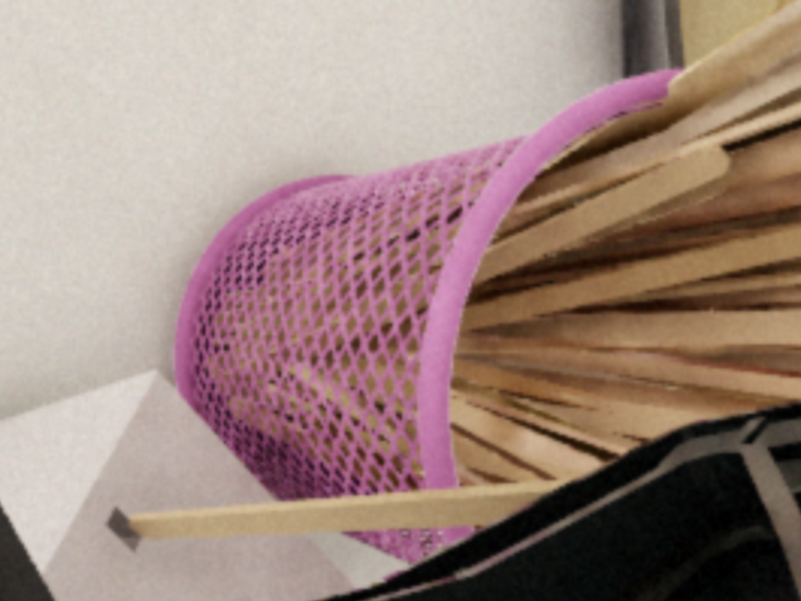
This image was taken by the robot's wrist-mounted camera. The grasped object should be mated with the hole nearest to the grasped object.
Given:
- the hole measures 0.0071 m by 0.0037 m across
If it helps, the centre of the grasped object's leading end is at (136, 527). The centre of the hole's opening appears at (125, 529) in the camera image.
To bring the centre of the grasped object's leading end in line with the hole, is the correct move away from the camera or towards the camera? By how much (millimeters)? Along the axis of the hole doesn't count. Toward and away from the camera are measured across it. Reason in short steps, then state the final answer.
Leading end at (136, 527), hole at (125, 529)
Gap along the axis ≈ 5.6 mm
Pushed straight in, it lands at (112, 531)
Its miss has a component of 12.5 px towards the camera
Scale that way ≈ 4.7 px/mm
Offset = 12.5 / 4.7 = 2.7 mm
Answer: 2.7 mm away
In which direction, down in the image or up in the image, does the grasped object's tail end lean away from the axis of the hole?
down
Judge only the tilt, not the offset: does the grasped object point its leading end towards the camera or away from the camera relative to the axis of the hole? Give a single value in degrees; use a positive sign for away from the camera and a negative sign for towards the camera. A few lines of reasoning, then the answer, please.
Leading end at (136, 527)
50 mm back along its center line: (366, 513)
If it were straight, that would be at (413, 478)
The difference has a component of 46.8 px towards the camera
At about 5.08 px/mm, that's 46.8 / 5.08 = 9.2 mm
Its tail end leans asin(9.2 / 50) = 11° that way, so its leading end points away from the camera
Answer: 11
